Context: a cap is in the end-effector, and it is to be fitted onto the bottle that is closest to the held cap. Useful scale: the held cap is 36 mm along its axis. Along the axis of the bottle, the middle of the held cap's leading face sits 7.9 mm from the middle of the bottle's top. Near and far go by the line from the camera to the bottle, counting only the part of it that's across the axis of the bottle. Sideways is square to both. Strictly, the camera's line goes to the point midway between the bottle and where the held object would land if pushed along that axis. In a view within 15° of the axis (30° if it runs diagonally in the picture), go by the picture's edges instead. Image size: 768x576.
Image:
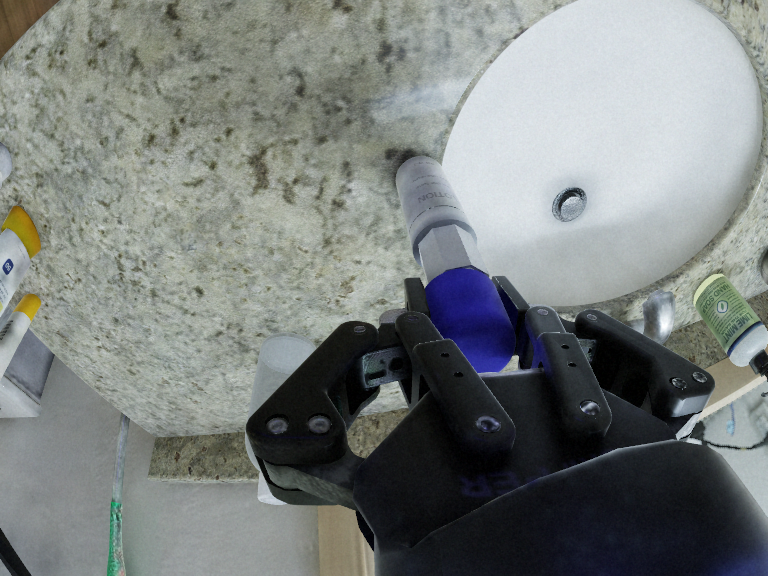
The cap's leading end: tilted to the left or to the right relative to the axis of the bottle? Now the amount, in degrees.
right, 1°
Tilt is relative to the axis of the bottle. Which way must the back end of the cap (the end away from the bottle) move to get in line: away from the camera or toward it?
Away from the camera
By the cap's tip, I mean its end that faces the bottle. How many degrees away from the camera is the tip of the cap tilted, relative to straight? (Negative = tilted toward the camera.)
11°
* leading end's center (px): [458, 303]
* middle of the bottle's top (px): [460, 290]
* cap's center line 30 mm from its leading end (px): [472, 348]
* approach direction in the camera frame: [-0.09, -0.68, 0.73]
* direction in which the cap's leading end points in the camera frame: [-0.01, -0.55, 0.84]
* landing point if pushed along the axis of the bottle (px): [454, 291]
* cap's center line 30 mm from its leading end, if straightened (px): [475, 356]
